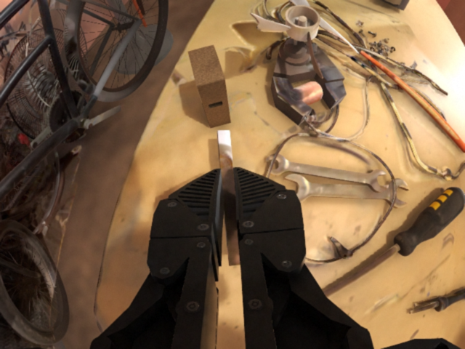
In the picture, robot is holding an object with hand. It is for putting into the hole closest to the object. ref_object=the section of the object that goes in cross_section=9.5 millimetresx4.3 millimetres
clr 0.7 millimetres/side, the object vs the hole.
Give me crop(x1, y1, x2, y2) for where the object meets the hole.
crop(160, 80, 270, 190)
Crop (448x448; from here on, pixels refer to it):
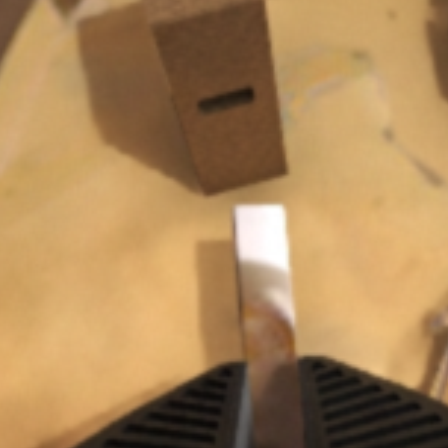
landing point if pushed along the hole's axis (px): [231, 117]
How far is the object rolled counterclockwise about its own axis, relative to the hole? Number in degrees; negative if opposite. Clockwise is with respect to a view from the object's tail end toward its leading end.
-10
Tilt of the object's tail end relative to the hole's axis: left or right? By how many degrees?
left, 10°
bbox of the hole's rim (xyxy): [196, 86, 255, 116]
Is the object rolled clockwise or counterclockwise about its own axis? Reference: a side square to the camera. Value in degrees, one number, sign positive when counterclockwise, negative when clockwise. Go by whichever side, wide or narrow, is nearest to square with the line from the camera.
-7
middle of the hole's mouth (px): [226, 101]
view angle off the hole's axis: 58°
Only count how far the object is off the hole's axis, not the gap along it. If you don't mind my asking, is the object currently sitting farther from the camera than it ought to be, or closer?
farther
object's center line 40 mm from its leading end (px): [276, 424]
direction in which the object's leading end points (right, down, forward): [-0.09, -0.97, 0.24]
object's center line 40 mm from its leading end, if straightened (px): [316, 416]
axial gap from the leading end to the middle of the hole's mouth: 20 mm
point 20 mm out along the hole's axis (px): [252, 193]
